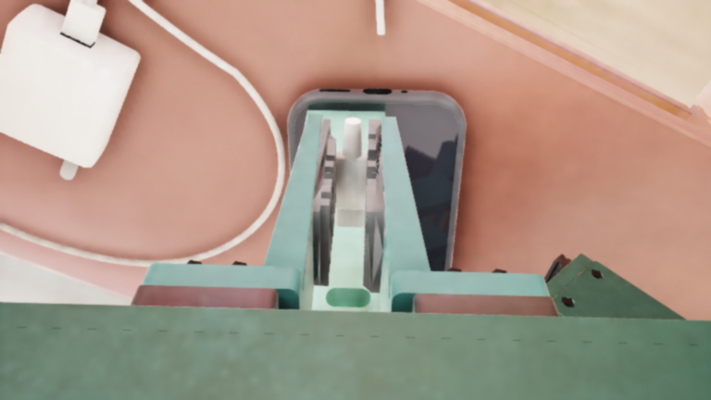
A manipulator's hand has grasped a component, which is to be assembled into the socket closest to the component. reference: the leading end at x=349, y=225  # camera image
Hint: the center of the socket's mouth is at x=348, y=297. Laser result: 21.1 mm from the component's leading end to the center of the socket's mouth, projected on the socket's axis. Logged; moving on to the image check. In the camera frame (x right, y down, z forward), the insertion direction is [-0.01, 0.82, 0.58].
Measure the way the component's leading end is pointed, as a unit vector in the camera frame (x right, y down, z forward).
[-0.03, 0.85, 0.53]
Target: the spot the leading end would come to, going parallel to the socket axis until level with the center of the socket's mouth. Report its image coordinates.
x=349, y=278
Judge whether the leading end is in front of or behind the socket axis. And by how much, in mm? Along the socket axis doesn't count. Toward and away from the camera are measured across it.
behind, 8.5 mm
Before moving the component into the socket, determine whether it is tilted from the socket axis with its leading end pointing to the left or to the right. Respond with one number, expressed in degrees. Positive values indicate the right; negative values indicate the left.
-1
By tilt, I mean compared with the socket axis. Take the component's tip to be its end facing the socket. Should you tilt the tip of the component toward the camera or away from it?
away
